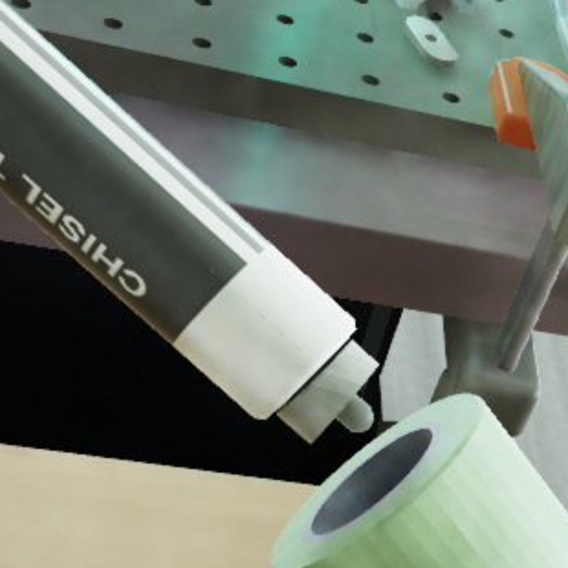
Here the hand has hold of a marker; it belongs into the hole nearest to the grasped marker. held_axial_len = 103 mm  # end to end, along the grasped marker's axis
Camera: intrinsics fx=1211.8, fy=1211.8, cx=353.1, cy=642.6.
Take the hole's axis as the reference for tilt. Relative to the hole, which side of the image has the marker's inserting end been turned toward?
Right
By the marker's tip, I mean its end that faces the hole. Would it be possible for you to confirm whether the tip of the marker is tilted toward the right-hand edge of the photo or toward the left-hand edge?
It is tilted toward the right-hand edge.
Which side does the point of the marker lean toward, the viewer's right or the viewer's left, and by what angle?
The viewer's right, 9°
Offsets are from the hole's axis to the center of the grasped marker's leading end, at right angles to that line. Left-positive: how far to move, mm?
4 mm
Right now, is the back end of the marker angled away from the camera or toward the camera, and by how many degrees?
Away from the camera, 9 degrees
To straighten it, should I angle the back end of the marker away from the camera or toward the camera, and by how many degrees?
Toward the camera, 9 degrees
